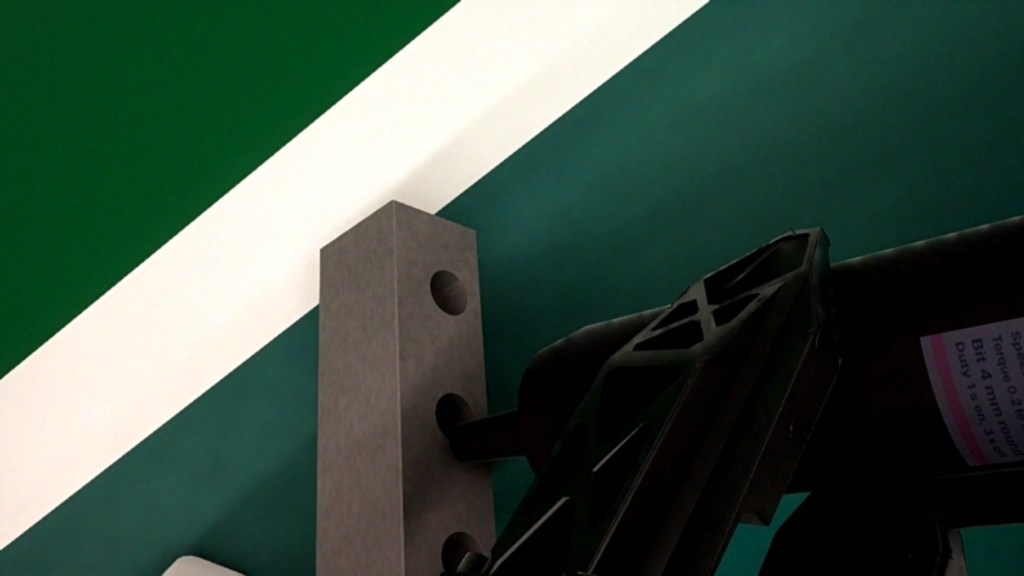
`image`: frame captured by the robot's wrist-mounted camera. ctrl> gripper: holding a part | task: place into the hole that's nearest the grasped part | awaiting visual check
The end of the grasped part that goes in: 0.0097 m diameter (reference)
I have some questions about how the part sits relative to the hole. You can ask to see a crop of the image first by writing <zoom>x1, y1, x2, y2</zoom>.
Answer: <zoom>390, 350, 590, 550</zoom>
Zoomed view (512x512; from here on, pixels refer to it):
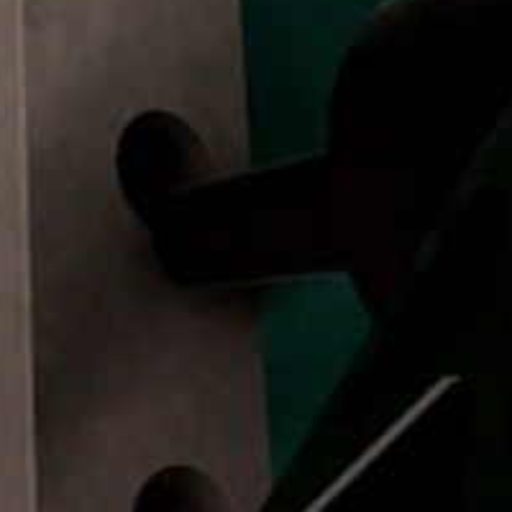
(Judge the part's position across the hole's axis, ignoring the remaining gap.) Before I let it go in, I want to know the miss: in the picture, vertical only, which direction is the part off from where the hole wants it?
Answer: Down
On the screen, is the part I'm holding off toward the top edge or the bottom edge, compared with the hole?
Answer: bottom
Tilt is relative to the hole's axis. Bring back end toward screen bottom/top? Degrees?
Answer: Toward screen top, 8°
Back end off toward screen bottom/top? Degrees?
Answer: Toward screen bottom, 8°
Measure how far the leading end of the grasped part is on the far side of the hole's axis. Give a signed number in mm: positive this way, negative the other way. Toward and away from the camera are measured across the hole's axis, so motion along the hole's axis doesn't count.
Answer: -1.9
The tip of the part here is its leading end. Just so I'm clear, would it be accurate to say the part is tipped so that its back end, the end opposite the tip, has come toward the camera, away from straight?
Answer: No
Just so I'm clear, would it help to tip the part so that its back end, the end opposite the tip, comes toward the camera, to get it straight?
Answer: Yes
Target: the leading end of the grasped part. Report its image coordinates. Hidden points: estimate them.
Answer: [186, 238]
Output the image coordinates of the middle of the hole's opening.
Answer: [167, 173]
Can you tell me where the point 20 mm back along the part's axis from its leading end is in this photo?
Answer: [382, 203]
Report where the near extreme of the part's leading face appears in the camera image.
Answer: [154, 252]
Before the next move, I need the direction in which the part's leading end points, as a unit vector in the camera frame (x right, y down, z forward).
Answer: [-0.77, 0.23, 0.60]
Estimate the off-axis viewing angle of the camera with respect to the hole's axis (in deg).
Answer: 44 degrees
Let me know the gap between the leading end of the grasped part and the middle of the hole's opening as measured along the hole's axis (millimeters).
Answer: 1.4 mm
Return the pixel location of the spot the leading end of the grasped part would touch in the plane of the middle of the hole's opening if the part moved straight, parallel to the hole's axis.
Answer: [175, 242]
